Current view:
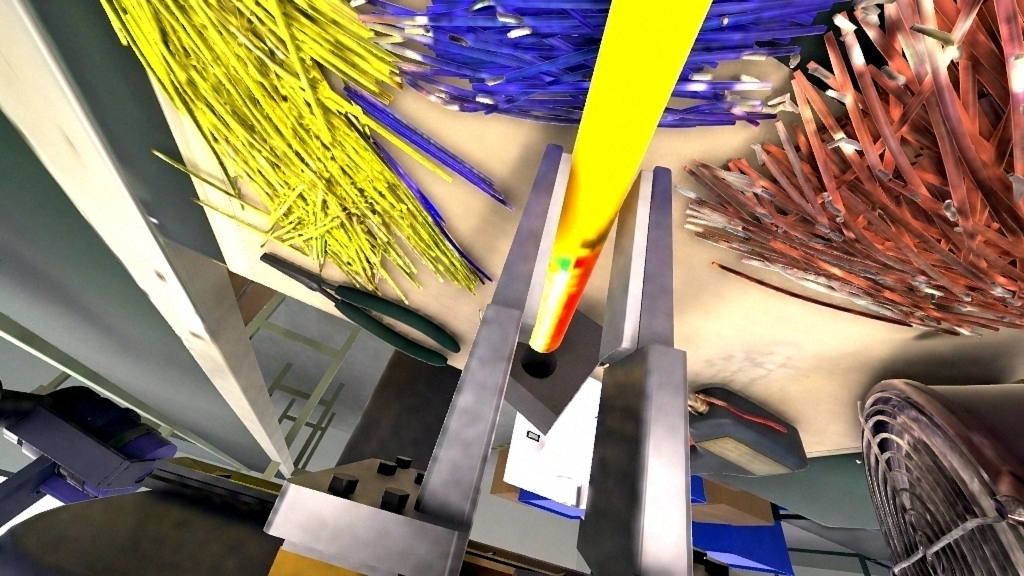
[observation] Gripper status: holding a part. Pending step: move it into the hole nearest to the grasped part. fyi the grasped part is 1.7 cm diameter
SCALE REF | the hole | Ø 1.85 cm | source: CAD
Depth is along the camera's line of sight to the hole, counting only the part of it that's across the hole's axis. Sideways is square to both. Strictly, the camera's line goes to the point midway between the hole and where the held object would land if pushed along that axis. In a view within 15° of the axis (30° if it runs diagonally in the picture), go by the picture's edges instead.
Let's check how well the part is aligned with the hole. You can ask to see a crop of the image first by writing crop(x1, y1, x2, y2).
crop(490, 230, 650, 390)
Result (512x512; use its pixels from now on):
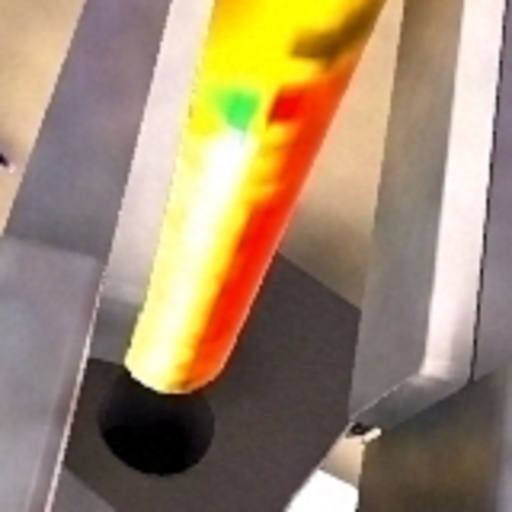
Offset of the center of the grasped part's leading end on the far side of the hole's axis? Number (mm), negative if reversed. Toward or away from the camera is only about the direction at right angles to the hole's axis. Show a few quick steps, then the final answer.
Leading end at [169, 348], hole at [156, 419]
Gap along the axis ≈ 11.9 mm
Pushed straight in, it lands at [156, 385]
Its miss has a component of 31.6 px away from the camera
Scale that way ≈ 5.57 px/mm
Offset = 31.6 / 5.57 = 5.7 mm
=> 5.7
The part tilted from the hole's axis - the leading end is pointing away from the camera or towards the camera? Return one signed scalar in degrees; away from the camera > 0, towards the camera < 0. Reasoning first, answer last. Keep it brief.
Leading end at [169, 348]
50 mm back along its center line: [243, 133]
If it were straight, that would be at [245, 128]
The difference has a component of 5.5 px towards the camera
At about 6.26 px/mm, that's 5.5 / 6.26 = 0.9 mm
Its back end leans asin(0.9 / 50) = 1° that way, so its leading end points away from the camera
=> 1
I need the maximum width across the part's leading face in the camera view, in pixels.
107 px
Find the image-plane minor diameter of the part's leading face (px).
91 px
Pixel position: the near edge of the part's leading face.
[153, 392]
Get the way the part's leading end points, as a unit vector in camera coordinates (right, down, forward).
[-0.10, 0.61, 0.78]
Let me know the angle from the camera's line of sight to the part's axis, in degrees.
31°
